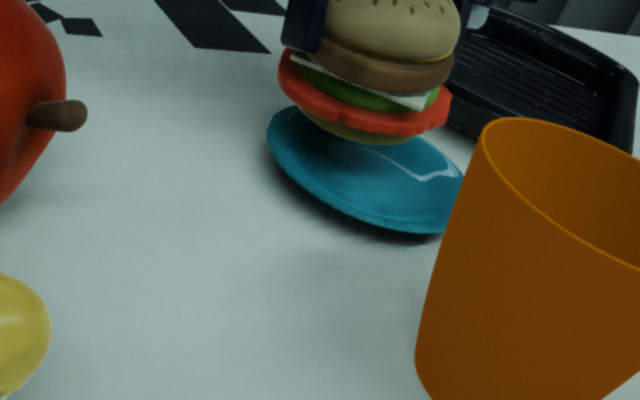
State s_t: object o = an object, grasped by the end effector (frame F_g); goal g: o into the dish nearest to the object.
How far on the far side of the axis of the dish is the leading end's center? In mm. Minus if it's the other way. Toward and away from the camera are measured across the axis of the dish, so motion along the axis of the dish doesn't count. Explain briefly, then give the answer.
Leading end at (356, 112), dish at (373, 160)
Gap along the axis ≈ 11.0 mm
Pushed straight in, it lands at (348, 132)
Its miss has a component of 16.2 px to the far side
Scale that way ≈ 0.94 px/mm
Offset = 16.2 / 0.94 = 17.2 mm
Final answer: 17.2
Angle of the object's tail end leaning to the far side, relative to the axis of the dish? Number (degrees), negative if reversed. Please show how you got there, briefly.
Leading end at (356, 112)
50 mm back along its center line: (387, 9)
If it were straight, that would be at (398, 11)
The difference has a component of 1.9 px to the near side
At about 0.63 px/mm, that's 1.9 / 0.63 = 3.0 mm
Its tail end leans asin(3.0 / 50) = 3° that way, so its leading end points to the far side
Final answer: -3
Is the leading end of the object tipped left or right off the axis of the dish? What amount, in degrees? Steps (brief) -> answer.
Leading end at (356, 112)
50 mm back along its center line: (387, 9)
If it were straight, that would be at (398, 11)
The difference has a component of 11.3 px left
At about 2.37 px/mm, that's 11.3 / 2.37 = 4.8 mm
Its tail end leans asin(4.8 / 50) = 6° that way, so its leading end points right
Final answer: Right, 6°
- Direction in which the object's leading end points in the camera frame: [-0.23, 0.80, 0.56]
